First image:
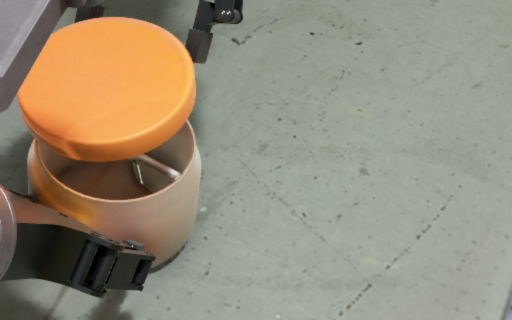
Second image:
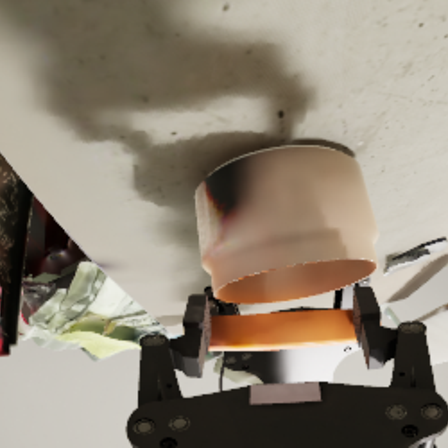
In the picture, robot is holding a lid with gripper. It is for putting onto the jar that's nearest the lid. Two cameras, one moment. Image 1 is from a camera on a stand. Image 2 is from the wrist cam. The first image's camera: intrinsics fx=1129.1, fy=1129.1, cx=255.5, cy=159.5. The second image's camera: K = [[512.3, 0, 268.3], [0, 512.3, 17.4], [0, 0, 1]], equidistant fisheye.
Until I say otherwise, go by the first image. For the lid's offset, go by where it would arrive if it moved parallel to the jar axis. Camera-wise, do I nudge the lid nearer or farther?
nearer

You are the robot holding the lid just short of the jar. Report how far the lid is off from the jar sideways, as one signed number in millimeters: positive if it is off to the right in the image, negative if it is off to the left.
-4.9 mm

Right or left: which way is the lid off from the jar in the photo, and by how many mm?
Left, 4.9 mm

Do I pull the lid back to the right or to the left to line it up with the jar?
right

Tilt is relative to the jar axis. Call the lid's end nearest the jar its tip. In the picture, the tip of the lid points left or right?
right

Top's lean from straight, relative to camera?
2.0° toward the camera.

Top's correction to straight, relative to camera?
2.0° away from the camera.
